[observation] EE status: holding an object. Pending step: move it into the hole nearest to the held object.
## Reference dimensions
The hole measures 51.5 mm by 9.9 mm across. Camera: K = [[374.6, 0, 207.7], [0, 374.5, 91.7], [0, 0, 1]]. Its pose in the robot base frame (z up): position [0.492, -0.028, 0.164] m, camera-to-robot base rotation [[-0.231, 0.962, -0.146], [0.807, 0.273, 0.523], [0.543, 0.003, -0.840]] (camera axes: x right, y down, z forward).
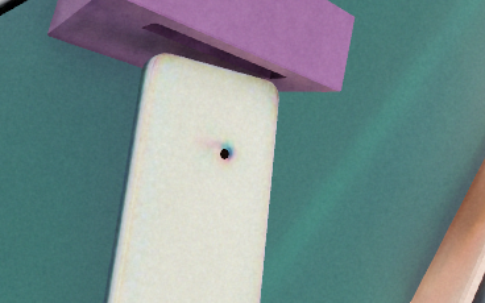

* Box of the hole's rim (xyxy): [141, 22, 289, 78]
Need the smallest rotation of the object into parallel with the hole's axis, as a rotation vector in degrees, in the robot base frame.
[0, 5, -4]
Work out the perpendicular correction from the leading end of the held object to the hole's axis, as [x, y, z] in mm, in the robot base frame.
[0.0, -4.2, 6.4]
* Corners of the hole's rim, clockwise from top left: [141, 27], [155, 22], [289, 78], [269, 78]
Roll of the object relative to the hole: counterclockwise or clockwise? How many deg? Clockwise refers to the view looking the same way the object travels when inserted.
Counterclockwise, 4°
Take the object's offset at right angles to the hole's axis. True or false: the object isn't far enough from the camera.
False
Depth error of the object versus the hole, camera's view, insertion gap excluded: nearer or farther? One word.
farther
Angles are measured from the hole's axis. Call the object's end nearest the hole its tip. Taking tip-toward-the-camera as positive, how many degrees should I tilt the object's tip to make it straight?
2 degrees
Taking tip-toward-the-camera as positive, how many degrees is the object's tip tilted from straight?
-2 degrees
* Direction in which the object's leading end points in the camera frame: [0.13, -0.97, 0.18]
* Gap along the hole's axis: 2.9 mm
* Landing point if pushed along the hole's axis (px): [220, 60]
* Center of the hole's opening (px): [220, 54]
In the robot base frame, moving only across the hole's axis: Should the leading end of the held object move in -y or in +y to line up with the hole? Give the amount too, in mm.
-y, 4.2 mm
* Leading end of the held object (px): [218, 68]
